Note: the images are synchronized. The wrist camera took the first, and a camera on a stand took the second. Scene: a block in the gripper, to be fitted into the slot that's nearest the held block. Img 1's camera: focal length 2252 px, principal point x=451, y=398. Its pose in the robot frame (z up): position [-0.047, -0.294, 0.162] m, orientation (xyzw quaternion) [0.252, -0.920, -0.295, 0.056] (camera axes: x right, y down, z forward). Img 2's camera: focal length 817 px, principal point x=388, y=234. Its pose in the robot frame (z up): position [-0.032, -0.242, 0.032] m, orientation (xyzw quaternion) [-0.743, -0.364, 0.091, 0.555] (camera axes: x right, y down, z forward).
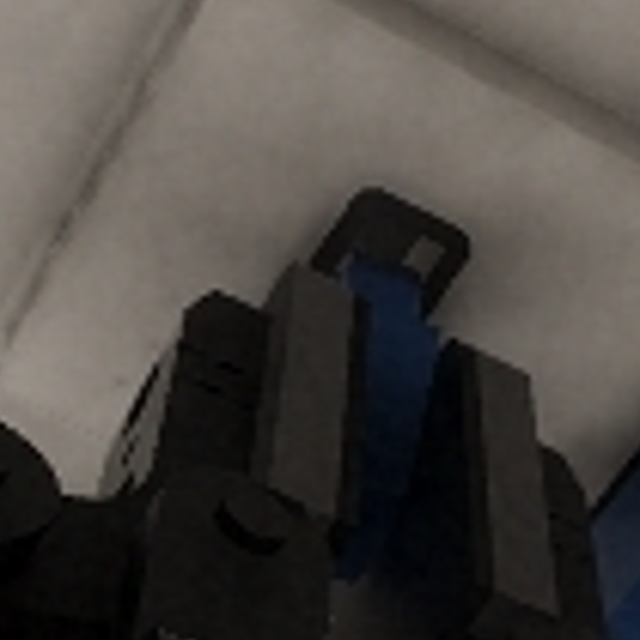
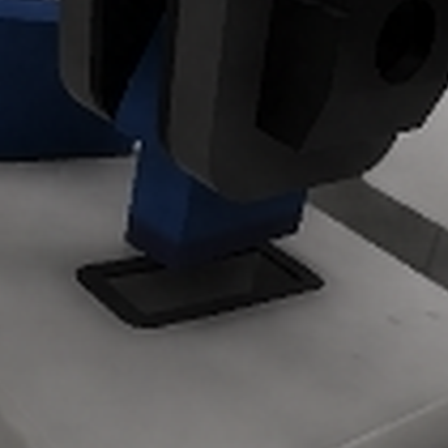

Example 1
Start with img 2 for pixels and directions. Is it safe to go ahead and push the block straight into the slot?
Not yet. Twist the block 10° clockwise, as seen from its rear end. Then slide it straight in.
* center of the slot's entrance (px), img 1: x=357, y=308
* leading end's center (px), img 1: x=355, y=339
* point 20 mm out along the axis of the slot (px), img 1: x=337, y=439
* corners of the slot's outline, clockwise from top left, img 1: x=372, y=209, x=448, y=248, x=343, y=401, x=270, y=366
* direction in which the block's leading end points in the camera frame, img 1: [0.03, -0.58, 0.81]
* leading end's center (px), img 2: x=217, y=236
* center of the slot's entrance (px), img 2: x=208, y=277
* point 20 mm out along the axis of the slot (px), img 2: x=251, y=82
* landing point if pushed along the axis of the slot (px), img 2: x=209, y=275
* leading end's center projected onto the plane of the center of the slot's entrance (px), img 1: x=359, y=312
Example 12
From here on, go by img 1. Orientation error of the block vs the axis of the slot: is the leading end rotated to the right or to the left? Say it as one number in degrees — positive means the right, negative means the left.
-1
